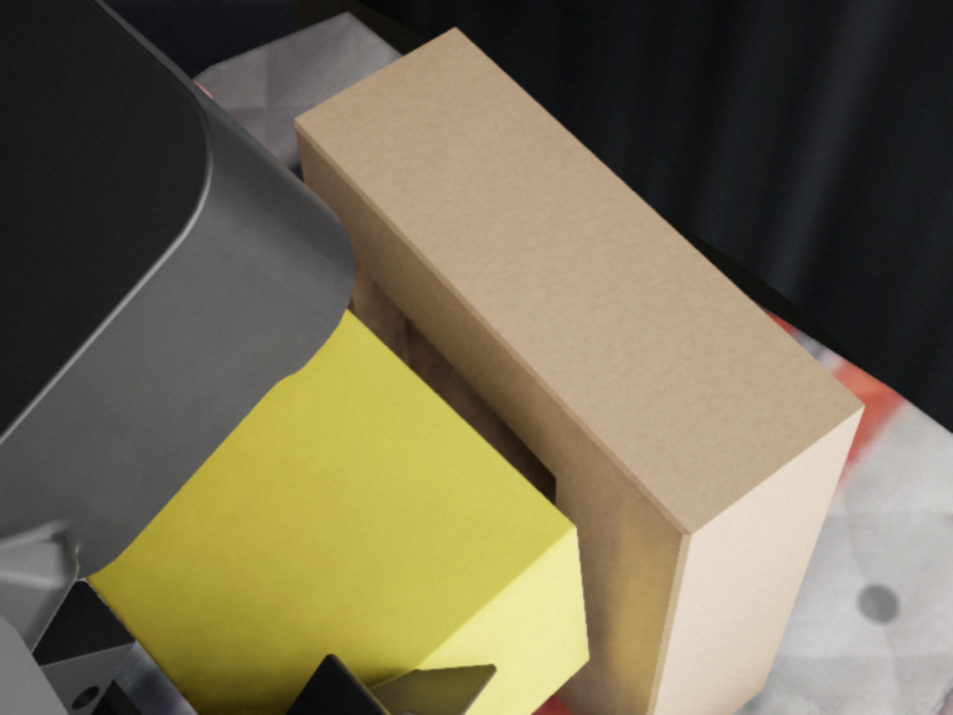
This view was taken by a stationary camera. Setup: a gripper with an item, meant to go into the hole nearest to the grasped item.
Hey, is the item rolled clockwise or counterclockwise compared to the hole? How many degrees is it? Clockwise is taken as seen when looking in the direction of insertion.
0 deg
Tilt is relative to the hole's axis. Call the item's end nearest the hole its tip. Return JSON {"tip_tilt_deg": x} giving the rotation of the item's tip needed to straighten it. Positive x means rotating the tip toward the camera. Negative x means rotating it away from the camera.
{"tip_tilt_deg": -3}
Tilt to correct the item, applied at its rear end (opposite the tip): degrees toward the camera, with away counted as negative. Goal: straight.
3°
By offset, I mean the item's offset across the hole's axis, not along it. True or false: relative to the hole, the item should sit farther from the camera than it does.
True
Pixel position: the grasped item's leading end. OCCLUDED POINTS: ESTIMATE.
(467, 484)
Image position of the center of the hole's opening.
(451, 447)
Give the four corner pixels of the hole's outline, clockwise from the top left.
(345, 249), (556, 478), (549, 629), (371, 423)
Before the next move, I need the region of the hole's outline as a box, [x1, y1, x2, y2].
[345, 249, 556, 629]
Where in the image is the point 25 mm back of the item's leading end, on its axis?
(356, 579)
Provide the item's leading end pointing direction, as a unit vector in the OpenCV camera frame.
[0.74, -0.62, 0.27]
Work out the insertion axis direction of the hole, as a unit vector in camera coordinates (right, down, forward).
[0.79, -0.52, 0.32]
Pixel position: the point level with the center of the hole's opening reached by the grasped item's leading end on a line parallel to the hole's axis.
(502, 460)
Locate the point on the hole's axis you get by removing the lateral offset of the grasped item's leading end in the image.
(418, 470)
